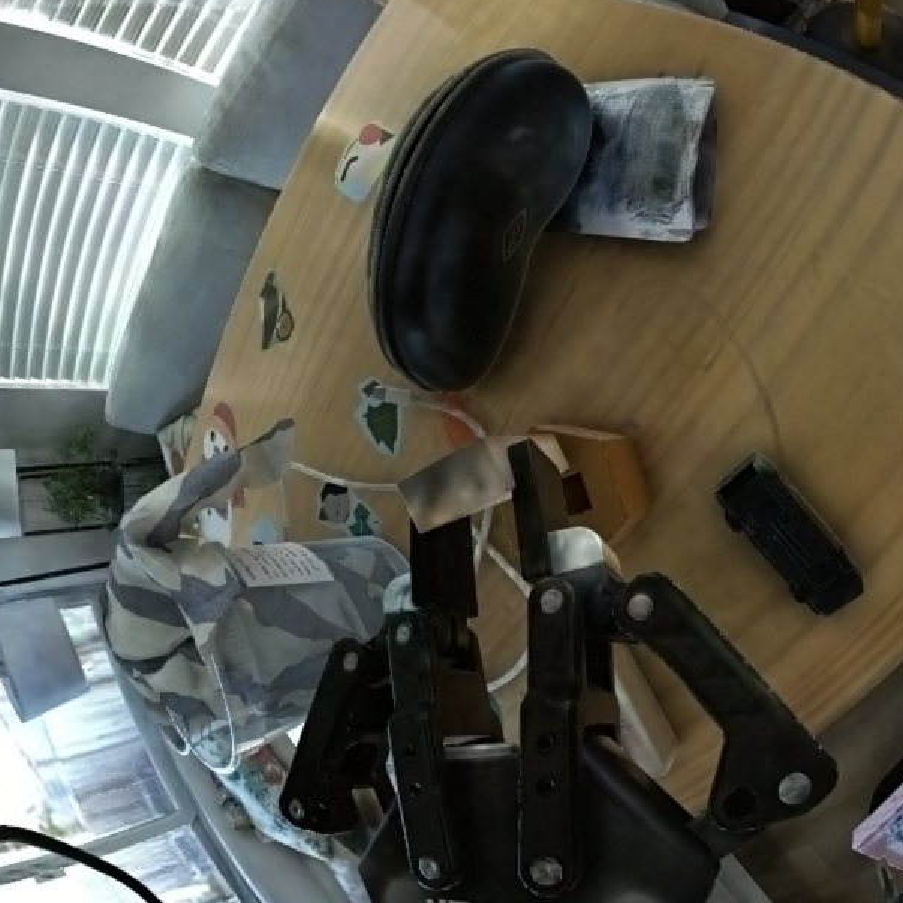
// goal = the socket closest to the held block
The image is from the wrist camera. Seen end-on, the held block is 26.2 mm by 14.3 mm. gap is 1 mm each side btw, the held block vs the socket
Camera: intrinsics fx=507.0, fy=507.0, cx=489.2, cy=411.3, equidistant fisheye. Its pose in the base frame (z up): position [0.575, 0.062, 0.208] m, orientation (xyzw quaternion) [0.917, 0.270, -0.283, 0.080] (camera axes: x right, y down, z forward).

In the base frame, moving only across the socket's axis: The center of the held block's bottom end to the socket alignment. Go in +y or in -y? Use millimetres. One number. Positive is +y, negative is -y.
-7.7
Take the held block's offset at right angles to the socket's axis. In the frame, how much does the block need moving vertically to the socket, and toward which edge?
14.7 mm, toward the bottom edge
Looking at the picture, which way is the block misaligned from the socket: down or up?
Up
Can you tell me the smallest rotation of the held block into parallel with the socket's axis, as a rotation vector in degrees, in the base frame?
[9, -11, 0]
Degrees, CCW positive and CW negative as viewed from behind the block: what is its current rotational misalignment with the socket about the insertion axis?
8°
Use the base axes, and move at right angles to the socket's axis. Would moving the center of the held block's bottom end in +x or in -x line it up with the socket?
+x
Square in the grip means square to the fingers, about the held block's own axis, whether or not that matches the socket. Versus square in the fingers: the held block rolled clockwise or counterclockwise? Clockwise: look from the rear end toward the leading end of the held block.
Counterclockwise
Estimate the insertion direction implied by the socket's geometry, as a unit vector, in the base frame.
[0.00, 0.00, -1.00]
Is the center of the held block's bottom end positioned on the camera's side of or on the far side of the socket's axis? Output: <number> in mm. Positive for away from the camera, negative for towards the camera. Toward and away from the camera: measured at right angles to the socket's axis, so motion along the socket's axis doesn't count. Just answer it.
+2.6
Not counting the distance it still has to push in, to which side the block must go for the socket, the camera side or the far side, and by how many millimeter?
To the camera side, 2.6 mm.
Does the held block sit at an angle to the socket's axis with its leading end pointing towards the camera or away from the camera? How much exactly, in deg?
Away, 14°
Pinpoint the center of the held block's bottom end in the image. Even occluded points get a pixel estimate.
[532, 466]
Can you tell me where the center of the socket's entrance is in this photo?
[554, 500]
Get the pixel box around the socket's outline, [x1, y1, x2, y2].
[519, 469, 592, 528]
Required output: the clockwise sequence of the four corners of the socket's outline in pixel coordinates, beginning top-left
[519, 490], [579, 469], [592, 510], [531, 528]
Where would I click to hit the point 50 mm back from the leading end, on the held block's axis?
[485, 478]
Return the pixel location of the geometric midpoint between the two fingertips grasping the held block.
[485, 473]
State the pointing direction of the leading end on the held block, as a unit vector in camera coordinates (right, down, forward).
[0.35, 0.04, 0.94]
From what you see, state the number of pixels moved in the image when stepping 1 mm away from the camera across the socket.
2.3
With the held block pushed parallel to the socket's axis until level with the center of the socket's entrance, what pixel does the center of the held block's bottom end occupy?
[540, 465]
